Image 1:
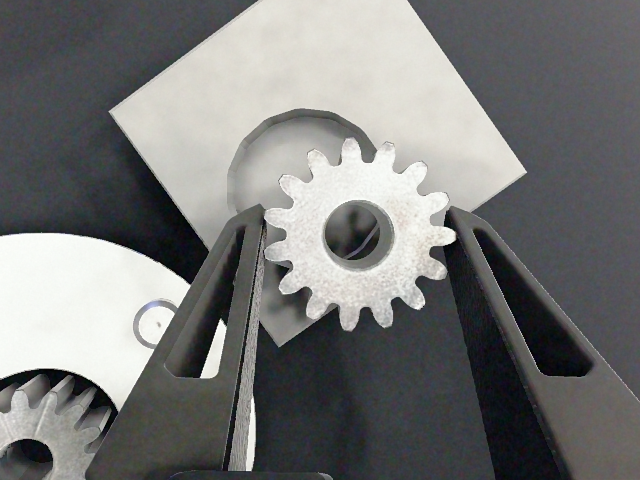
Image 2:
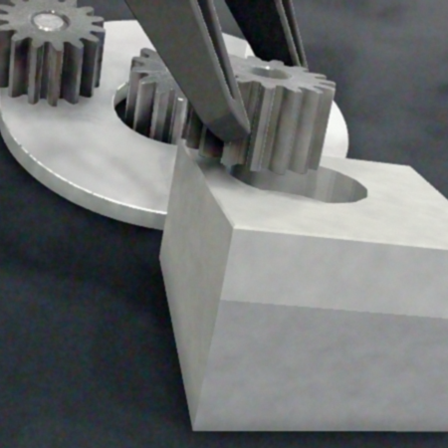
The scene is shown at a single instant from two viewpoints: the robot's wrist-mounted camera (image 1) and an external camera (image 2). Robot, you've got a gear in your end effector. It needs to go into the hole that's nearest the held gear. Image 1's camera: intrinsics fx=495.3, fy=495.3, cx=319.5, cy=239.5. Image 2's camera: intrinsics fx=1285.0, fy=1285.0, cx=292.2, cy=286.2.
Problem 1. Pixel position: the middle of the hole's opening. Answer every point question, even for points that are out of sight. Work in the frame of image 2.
[296, 178]
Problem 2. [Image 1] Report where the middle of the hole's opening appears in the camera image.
[306, 190]
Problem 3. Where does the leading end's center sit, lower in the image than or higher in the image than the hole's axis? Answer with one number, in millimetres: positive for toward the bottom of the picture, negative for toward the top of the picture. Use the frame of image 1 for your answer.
+11.7
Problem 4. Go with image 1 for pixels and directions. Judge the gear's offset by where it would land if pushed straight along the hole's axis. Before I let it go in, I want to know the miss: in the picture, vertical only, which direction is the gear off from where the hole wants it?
Down
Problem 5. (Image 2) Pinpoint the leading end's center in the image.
[251, 152]
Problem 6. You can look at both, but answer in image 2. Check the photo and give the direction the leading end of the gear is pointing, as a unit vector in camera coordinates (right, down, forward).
[-0.19, 0.92, 0.35]
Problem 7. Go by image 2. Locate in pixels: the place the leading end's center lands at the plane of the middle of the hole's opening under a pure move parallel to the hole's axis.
[247, 176]
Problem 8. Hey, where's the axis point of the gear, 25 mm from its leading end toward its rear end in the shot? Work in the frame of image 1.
[358, 235]
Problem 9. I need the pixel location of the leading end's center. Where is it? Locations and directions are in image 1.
[352, 232]
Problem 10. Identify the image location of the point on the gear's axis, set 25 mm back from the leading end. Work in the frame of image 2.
[266, 72]
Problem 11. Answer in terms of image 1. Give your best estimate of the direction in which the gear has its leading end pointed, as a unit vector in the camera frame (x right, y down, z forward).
[0.01, -0.04, 1.00]
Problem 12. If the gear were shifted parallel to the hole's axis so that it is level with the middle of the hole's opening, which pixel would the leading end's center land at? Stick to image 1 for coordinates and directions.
[350, 231]
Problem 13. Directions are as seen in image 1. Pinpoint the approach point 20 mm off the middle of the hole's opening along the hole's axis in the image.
[303, 185]
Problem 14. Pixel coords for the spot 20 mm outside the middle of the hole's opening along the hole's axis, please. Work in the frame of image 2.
[309, 116]
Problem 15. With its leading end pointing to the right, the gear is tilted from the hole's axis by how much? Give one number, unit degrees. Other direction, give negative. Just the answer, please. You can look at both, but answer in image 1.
-0.7
